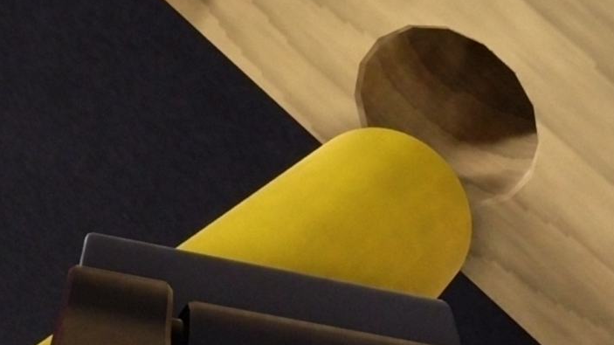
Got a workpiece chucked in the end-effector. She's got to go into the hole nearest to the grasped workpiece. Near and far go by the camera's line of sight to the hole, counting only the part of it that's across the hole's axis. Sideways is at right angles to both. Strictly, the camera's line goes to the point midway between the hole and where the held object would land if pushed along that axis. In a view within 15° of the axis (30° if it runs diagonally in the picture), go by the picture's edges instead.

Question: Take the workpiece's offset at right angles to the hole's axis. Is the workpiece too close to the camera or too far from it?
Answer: Too far
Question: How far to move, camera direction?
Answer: 8 mm toward the camera.
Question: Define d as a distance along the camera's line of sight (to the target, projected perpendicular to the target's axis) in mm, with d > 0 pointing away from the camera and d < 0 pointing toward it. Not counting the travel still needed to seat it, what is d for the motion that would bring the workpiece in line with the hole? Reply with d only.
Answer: -8
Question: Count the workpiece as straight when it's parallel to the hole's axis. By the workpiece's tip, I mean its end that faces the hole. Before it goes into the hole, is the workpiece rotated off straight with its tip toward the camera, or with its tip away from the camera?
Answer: It's rotated with its tip away from the camera.
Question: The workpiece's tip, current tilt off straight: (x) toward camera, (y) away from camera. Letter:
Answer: y
